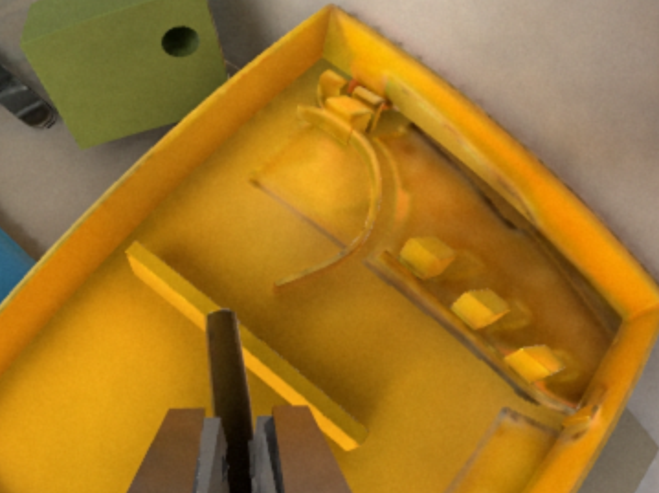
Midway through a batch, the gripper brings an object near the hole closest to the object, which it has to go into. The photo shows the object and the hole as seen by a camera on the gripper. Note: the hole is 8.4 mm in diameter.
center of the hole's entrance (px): [180, 42]
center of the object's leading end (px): [219, 313]
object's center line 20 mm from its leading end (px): [237, 452]
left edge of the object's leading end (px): [203, 315]
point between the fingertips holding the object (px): [239, 468]
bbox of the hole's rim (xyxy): [161, 26, 200, 57]
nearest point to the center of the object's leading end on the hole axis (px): [217, 307]
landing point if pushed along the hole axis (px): [182, 48]

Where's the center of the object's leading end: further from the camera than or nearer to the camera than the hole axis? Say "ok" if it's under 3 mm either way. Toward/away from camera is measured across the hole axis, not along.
ok

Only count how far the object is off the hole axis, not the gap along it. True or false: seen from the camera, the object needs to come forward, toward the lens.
True

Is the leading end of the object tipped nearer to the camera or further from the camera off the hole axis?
nearer

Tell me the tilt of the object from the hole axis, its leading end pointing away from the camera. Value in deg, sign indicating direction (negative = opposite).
-11
